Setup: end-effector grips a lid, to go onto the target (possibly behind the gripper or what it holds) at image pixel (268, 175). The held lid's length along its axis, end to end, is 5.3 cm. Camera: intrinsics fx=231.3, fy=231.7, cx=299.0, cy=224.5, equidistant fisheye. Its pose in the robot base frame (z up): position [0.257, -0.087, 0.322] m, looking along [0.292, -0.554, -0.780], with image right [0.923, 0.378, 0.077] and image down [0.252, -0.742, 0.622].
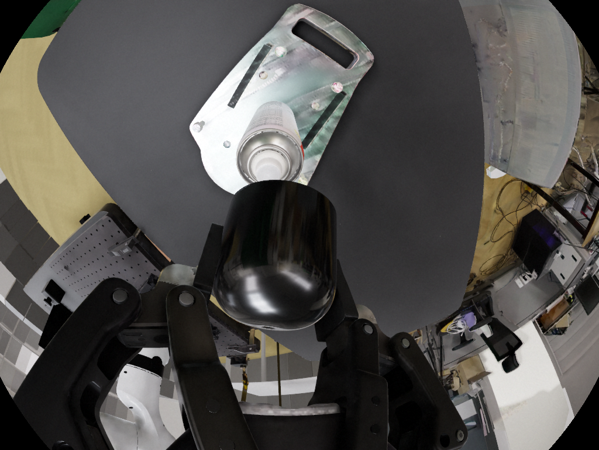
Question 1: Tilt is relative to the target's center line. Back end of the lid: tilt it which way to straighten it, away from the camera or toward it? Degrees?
Toward the camera, 19.0°

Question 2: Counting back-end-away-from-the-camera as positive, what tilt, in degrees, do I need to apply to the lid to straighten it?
-19.0 degrees

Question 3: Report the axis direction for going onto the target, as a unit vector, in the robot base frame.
[0.00, 0.00, -1.00]

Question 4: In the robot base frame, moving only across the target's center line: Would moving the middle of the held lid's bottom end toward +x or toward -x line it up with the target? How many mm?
8.3 mm -x

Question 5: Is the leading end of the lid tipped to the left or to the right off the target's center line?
Right

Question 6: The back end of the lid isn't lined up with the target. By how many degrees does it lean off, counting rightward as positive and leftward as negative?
-6.9°

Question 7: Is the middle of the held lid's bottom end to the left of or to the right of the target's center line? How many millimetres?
8.6 mm right

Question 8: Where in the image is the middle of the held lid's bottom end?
[282, 217]

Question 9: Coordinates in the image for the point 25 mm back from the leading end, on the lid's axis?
[276, 264]

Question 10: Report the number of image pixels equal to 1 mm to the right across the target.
1.5

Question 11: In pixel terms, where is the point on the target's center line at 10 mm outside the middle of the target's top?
[267, 182]

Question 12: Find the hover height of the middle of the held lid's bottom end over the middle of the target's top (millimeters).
44.6

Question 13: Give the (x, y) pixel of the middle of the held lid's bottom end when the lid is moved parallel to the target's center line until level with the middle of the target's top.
[281, 176]

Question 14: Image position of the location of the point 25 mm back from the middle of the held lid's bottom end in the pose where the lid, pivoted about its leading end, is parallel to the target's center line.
[283, 253]

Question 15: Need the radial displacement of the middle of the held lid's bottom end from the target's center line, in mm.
8.6
